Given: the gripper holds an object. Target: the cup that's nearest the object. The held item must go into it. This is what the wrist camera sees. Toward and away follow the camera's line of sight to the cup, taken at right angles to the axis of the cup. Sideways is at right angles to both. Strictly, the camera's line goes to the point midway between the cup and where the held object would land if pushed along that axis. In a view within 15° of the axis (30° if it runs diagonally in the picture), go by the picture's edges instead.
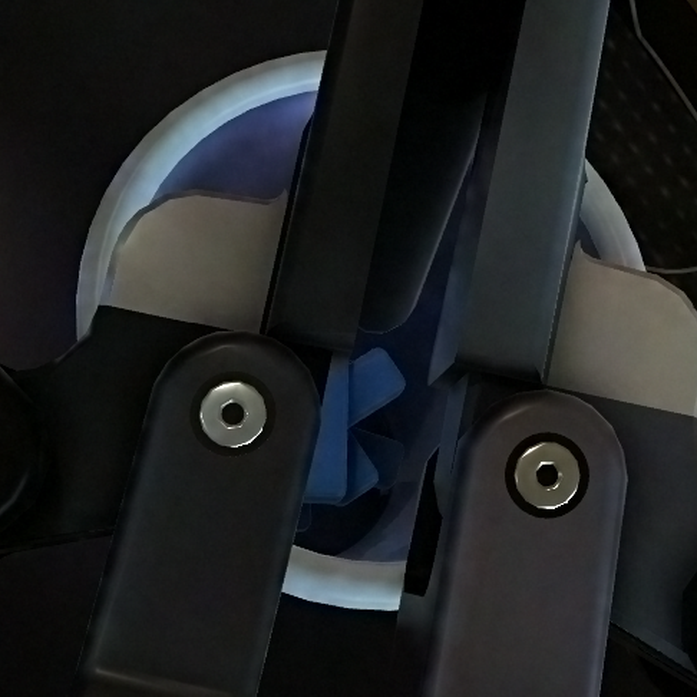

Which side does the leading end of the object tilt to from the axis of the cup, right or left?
Right
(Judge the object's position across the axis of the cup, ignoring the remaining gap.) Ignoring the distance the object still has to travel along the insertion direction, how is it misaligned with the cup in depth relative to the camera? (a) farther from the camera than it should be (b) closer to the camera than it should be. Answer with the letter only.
b
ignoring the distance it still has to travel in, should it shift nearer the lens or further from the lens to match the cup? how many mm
further from the lens, 4 mm
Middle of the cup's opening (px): (381, 300)
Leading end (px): (375, 304)
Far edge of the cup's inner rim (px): (491, 103)
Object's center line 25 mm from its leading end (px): (396, 233)
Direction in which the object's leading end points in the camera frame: [-0.10, 0.38, 0.92]
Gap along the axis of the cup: 7 mm
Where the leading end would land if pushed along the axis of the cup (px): (366, 320)
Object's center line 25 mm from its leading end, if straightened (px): (412, 237)
